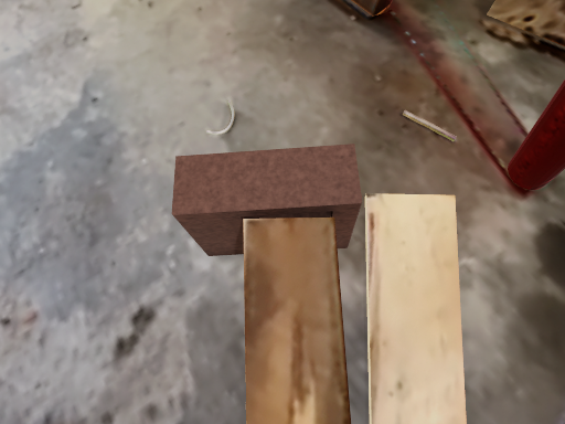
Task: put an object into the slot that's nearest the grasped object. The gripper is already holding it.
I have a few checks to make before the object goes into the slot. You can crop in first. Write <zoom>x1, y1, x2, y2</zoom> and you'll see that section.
<zoom>100, 110, 400, 410</zoom>
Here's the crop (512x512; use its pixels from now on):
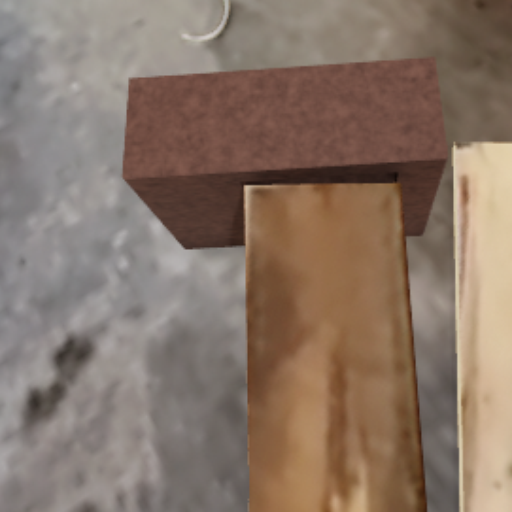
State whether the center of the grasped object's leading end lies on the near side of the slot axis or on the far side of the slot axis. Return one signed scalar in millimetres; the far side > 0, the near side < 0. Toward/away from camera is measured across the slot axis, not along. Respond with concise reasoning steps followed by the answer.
Leading end at (322, 186), slot at (319, 182)
Gap along the axis ≈ 2.2 mm
Pushed straight in, it lands at (322, 179)
Its miss has a component of 3.2 px to the near side
Scale that way ≈ 1.27 px/mm
Offset = 3.2 / 1.27 = 2.5 mm
=> -2.5
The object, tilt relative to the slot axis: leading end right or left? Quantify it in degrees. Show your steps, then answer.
Leading end at (322, 186)
50 mm back along its center line: (330, 365)
If it were straight, that would be at (331, 365)
The difference has a component of 1.2 px left
At about 3.84 px/mm, that's 1.2 / 3.84 = 0.3 mm
Its tail end leans asin(0.3 / 50) = 0° that way
=> 0 degrees
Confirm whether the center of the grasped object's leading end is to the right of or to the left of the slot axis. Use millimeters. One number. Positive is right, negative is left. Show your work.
Leading end at (322, 186), slot at (319, 182)
Gap along the axis ≈ 2.2 mm
Pushed straight in, it lands at (322, 179)
Its miss has a component of 2.9 px right
Scale that way ≈ 3.42 px/mm
Offset = 2.9 / 3.42 = 0.8 mm
=> +0.8
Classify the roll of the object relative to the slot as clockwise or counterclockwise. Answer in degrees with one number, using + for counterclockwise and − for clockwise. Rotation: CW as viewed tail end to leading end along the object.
-3
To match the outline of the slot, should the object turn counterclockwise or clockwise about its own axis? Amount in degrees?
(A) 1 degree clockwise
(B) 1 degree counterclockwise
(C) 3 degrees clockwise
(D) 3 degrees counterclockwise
D
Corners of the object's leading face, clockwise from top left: (244, 184), (401, 178), (398, 188), (246, 194)
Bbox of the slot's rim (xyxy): [239, 172, 398, 193]
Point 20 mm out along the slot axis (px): (322, 248)
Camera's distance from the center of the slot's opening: 19.4 cm
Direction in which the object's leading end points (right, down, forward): [-0.04, -0.92, 0.38]
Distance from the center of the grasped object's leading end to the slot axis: 2.7 mm
